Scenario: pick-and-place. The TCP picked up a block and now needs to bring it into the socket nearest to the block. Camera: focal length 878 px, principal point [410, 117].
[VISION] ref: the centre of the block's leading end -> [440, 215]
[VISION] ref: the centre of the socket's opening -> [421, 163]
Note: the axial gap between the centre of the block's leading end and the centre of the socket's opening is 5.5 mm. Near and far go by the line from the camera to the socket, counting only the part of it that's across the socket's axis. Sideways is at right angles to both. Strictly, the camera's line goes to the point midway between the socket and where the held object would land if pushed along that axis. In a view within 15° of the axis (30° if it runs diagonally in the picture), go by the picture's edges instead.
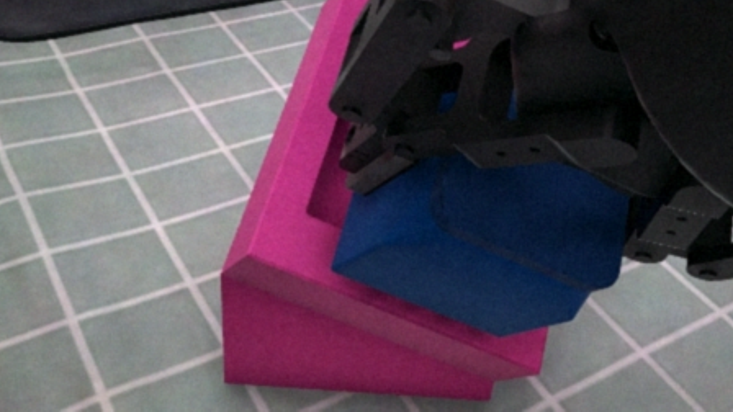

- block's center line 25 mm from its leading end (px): [480, 195]
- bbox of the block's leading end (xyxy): [329, 96, 534, 339]
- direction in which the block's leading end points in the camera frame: [-0.45, 0.33, 0.83]
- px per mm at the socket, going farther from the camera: 2.5
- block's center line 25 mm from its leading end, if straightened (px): [479, 195]
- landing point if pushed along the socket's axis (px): [432, 219]

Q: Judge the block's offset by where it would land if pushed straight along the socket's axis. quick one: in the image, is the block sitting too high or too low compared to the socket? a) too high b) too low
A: b

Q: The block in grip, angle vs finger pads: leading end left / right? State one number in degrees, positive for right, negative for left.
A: -0.2
